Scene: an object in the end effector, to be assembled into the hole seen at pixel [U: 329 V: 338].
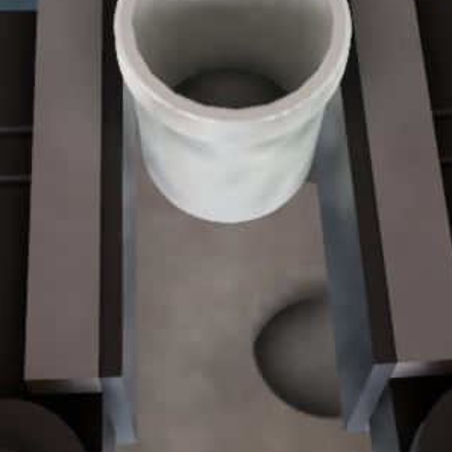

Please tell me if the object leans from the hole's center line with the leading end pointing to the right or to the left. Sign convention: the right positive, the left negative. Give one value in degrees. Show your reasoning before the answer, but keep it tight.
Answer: Leading end at [228, 150]
20 mm back along its center line: [232, 32]
If it were straight, that would be at [226, 36]
The difference has a component of 5.5 px to the right
At about 13.59 px/mm, that's 5.5 / 13.59 = 0.4 mm
Its rear end leans asin(0.4 / 20) = 1° that way, so its leading end points to the left
Final answer: -1
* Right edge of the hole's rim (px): [408, 347]
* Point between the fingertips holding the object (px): [223, 56]
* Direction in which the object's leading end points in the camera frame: [-0.02, 0.49, 0.87]
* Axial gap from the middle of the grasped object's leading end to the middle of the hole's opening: 51.6 mm
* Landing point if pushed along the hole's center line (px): [230, 329]
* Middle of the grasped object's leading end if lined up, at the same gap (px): [366, 162]
